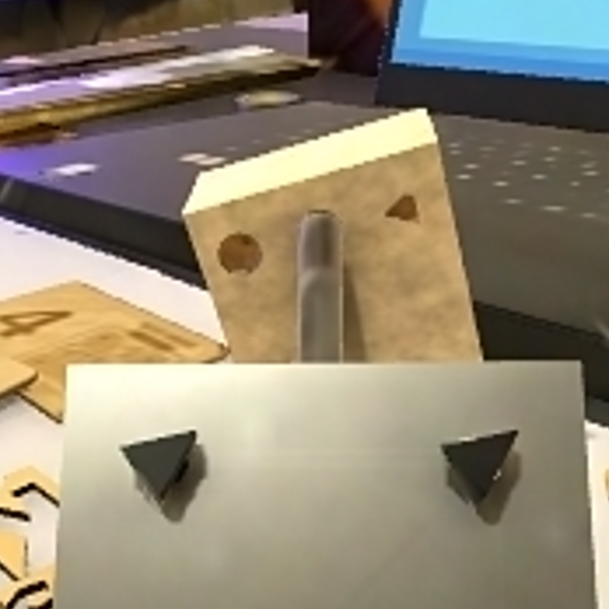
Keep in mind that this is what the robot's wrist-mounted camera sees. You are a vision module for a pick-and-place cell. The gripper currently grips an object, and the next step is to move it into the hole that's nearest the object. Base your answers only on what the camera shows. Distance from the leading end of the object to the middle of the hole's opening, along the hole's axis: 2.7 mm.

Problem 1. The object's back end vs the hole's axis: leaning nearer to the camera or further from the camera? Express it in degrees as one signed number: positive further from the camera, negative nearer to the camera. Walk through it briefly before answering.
Leading end at (320, 226)
30 mm back along its center line: (320, 349)
If it were straight, that would be at (318, 278)
The difference has a component of 78.2 px further from the camera
At about 5.36 px/mm, that's 78.2 / 5.36 = 14.6 mm
Its back end leans asin(14.6 / 30) = 29° that way, so its leading end points nearer to the camera
Answer: 29
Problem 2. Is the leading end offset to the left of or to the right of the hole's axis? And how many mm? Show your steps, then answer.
Leading end at (320, 226), hole at (320, 232)
Gap along the axis ≈ 2.7 mm
Pushed straight in, it lands at (320, 222)
Its miss has a component of 0.8 px to the left
Scale that way ≈ 5.03 px/mm
Offset = 0.8 / 5.03 = 0.2 mm
Answer: 0.2 mm left
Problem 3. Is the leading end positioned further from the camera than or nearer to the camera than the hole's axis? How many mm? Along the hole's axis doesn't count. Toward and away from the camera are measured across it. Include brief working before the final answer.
Leading end at (320, 226), hole at (320, 232)
Gap along the axis ≈ 2.7 mm
Pushed straight in, it lands at (320, 222)
Its miss has a component of 9.4 px nearer to the camera
Scale that way ≈ 4.96 px/mm
Offset = 9.4 / 4.96 = 1.9 mm
Answer: 1.9 mm nearer
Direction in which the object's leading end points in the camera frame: [0.04, -0.86, 0.51]
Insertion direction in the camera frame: [0.08, -0.51, 0.86]
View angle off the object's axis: 46°
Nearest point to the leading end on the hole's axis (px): (320, 236)
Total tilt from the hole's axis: 29°
